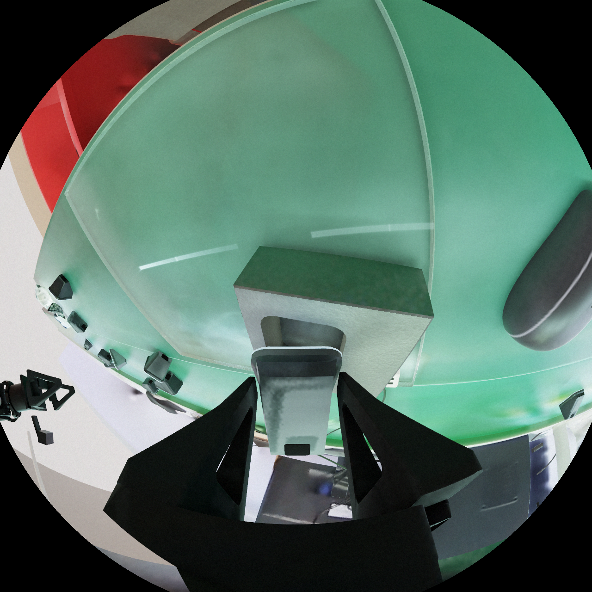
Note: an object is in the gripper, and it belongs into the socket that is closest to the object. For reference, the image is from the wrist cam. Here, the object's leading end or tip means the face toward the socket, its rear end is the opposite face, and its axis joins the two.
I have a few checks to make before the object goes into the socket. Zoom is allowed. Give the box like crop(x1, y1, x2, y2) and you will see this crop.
crop(210, 300, 430, 520)
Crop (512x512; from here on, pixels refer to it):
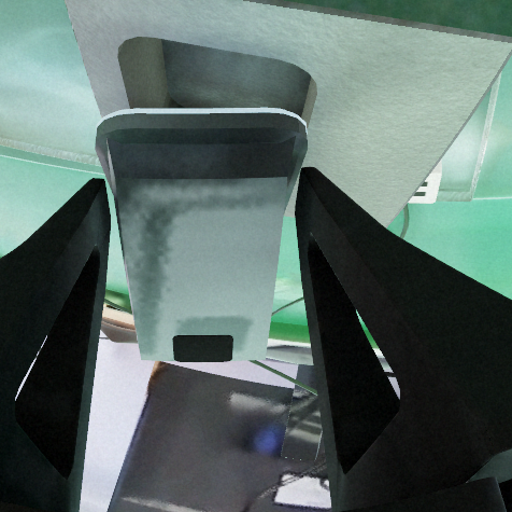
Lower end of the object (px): (202, 178)
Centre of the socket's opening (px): (214, 134)
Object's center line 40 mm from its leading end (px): (202, 336)
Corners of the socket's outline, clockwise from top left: (111, 29), (324, 66), (285, 202), (146, 173)
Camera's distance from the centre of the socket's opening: 13.4 cm
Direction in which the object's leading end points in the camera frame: [0.00, -0.71, 0.71]
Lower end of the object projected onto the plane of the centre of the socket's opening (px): (212, 140)
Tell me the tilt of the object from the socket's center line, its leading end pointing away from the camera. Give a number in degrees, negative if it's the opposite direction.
2
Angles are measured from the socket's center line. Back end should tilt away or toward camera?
away
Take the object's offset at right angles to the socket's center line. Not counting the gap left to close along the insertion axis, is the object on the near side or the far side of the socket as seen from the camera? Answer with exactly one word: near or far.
far
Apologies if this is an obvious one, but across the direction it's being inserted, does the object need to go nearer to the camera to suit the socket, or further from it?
nearer
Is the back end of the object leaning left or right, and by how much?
Right, 14°
